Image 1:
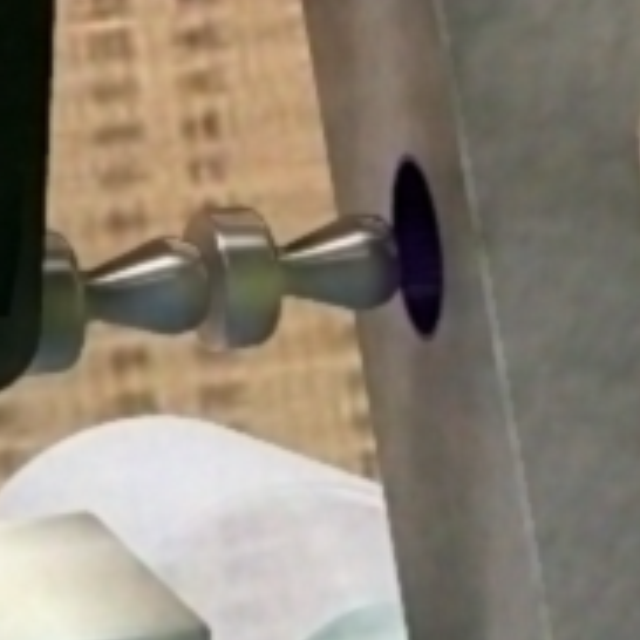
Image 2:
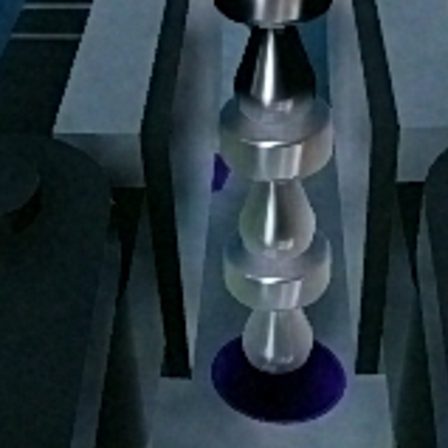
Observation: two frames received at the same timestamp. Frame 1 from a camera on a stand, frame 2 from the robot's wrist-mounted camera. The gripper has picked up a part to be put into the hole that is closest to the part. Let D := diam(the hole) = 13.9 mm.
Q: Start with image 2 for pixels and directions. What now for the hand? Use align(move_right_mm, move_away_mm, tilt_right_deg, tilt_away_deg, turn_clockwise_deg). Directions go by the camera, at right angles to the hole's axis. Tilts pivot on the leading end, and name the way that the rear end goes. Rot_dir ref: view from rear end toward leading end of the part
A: align(0.4, -0.5, 6, 1, 0)
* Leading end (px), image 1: (390, 258)
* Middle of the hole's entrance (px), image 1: (416, 247)
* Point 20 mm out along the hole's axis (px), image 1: (168, 275)
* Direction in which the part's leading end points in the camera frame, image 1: [0.90, -0.10, 0.41]
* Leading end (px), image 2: (277, 356)
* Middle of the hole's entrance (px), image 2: (278, 375)
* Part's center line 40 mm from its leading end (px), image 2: (274, 28)
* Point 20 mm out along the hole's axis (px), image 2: (300, 233)
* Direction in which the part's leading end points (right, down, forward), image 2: [0.05, 0.93, 0.36]
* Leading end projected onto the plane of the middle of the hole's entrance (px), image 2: (275, 371)
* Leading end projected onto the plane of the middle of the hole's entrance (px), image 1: (418, 254)
